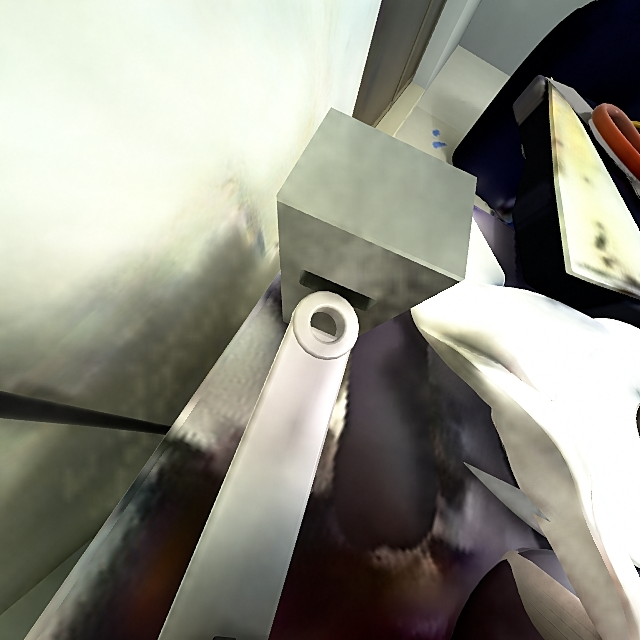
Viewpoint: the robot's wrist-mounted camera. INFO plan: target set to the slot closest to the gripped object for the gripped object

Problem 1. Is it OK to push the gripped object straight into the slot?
Not yet. Roll the gripped object 9° counterclockwise, as seen from its back end. Move the gripped object 2.2 mm closer to the camera. Then guide it straight in.
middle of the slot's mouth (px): (336, 292)
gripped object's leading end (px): (335, 296)
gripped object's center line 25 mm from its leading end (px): (307, 375)
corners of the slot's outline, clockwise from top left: (301, 268), (378, 301), (365, 311), (298, 283)
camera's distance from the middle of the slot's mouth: 5.7 cm
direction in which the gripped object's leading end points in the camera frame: [0.33, -0.89, 0.32]

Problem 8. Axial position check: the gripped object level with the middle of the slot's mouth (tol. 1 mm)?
yes
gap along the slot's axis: 0.5 mm
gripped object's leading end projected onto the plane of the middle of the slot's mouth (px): (335, 295)
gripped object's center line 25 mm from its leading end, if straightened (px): (305, 375)
